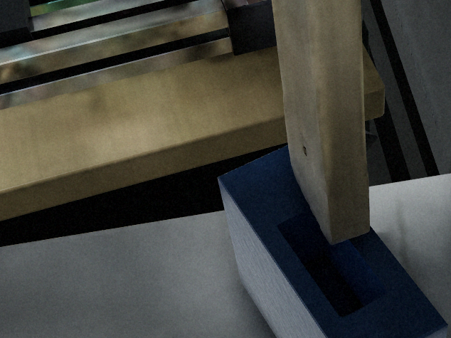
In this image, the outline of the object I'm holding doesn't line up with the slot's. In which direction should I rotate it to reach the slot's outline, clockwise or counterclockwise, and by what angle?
Counterclockwise, 9°.

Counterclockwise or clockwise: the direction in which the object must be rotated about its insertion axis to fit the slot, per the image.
counterclockwise

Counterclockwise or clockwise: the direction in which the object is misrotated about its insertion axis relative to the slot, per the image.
clockwise

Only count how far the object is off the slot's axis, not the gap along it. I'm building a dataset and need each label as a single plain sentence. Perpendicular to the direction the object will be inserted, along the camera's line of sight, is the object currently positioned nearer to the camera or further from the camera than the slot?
It is positioned further from the camera.
